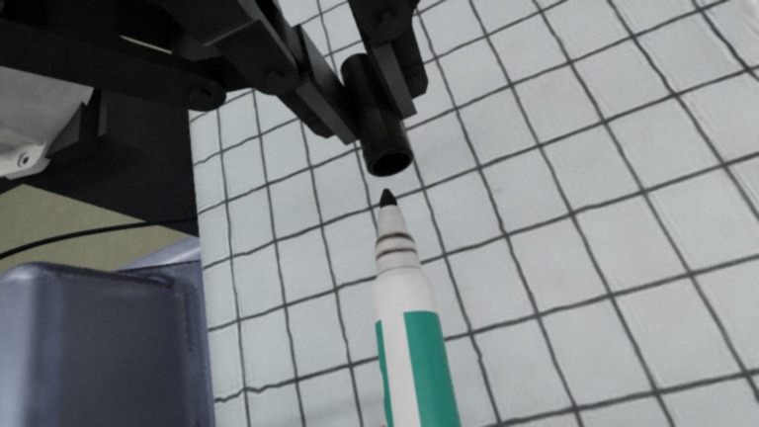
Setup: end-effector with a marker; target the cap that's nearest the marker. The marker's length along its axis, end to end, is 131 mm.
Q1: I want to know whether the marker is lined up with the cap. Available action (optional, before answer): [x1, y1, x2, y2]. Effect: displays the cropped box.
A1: [280, 100, 440, 260]
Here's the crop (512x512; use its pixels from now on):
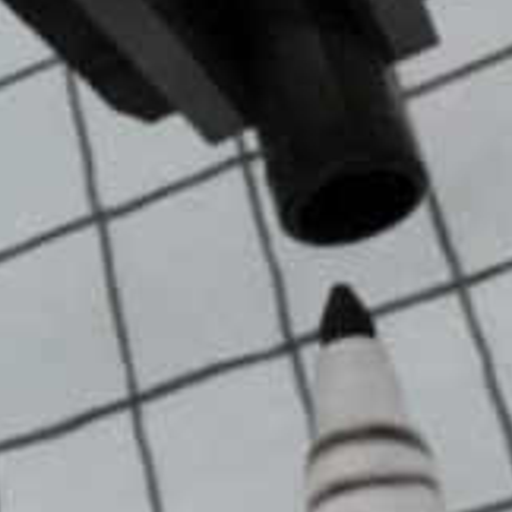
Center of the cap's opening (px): (356, 206)
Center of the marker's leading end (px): (340, 286)
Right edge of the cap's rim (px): (416, 186)
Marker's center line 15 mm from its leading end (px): (361, 421)
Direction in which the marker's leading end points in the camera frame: [-0.12, -0.84, 0.53]
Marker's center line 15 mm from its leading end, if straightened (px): (386, 427)
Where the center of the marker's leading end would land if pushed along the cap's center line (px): (312, 202)
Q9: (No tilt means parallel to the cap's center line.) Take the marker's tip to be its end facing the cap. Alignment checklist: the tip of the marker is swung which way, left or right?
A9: right
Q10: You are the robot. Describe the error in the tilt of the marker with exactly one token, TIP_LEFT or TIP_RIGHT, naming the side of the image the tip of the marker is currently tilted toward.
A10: TIP_RIGHT
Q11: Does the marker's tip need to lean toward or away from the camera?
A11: It needs to lean toward the camera.
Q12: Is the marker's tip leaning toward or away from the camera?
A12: It's leaning away from the camera.
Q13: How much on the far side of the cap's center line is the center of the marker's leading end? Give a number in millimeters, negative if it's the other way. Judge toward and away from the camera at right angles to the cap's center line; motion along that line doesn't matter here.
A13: -4
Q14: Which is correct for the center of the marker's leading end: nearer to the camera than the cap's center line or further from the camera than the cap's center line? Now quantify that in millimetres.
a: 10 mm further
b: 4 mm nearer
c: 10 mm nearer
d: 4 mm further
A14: b
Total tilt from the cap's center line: 12 degrees
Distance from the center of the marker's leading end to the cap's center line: 5 mm
